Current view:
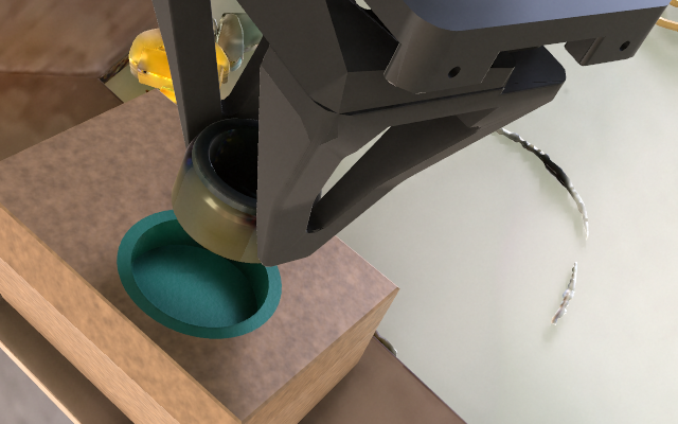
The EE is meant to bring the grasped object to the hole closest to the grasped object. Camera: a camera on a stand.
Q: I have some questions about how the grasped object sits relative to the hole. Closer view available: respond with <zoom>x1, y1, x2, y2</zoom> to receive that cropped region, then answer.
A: <zoom>70, 100, 370, 400</zoom>
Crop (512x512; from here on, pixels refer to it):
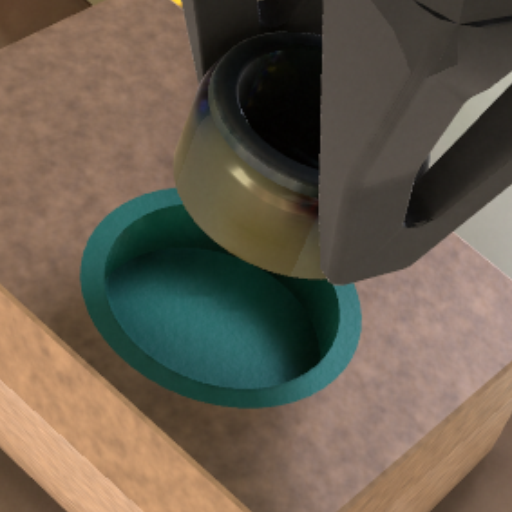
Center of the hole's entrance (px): (224, 292)
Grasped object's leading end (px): (287, 192)
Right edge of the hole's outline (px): (336, 335)
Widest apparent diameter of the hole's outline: 242 px
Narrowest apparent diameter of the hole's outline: 175 px
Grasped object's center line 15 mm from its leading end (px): (318, 121)
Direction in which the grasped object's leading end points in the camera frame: [-0.35, 0.67, 0.65]
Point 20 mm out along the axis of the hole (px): (258, 204)
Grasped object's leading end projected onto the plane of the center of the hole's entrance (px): (251, 280)
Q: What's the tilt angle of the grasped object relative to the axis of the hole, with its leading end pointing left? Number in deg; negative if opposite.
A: 1
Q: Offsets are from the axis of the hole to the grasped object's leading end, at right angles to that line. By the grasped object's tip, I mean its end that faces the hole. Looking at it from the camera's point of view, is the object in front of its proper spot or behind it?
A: behind
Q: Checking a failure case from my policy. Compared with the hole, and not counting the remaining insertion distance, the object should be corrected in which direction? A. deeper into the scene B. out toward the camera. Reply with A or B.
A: B
